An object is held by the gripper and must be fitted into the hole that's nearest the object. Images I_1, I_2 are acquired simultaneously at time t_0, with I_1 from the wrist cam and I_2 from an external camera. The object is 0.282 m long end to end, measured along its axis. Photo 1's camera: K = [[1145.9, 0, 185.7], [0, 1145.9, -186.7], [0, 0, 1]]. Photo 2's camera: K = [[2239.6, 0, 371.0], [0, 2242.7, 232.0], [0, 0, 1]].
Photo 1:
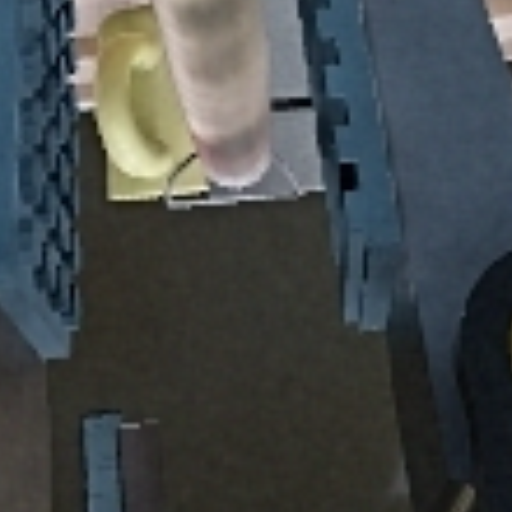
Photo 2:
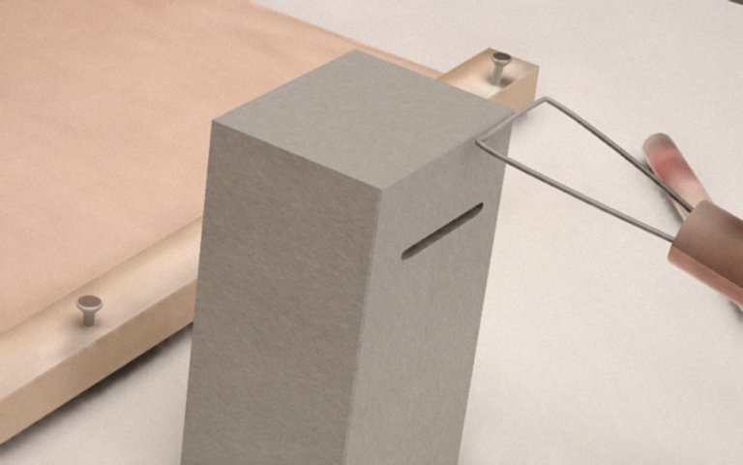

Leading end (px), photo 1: [235, 199]
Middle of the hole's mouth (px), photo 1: [303, 103]
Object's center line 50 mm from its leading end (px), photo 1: [225, 153]
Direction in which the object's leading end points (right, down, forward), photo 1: [0.08, 0.50, 0.86]
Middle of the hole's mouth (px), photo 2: [443, 231]
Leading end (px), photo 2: [506, 117]
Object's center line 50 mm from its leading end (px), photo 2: [682, 222]
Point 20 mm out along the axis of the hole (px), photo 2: [514, 261]
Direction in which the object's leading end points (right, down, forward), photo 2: [-0.81, -0.51, 0.31]
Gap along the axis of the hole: 1.4 mm
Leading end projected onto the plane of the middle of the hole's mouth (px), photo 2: [501, 115]
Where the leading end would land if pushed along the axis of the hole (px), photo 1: [234, 199]
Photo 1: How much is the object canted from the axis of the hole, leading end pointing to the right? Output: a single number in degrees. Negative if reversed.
3
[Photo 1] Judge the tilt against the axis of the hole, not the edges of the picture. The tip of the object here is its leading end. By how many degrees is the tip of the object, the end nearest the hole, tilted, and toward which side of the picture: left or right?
3° to the right
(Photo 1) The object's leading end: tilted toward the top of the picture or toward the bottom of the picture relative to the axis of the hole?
Down
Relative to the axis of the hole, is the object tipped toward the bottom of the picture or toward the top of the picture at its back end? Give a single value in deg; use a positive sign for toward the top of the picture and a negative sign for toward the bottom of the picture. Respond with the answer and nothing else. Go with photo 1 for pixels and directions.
12
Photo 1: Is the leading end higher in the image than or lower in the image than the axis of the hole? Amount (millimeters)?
Lower, 25.2 mm
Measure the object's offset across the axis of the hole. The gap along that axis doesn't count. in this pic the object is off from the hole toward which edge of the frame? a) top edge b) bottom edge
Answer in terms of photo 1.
b
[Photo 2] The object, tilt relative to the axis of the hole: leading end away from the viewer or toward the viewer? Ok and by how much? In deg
Toward, 8°
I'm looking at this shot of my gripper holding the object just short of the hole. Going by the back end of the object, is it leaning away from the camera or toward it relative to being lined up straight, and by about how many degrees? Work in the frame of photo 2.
Away from the camera, 8°
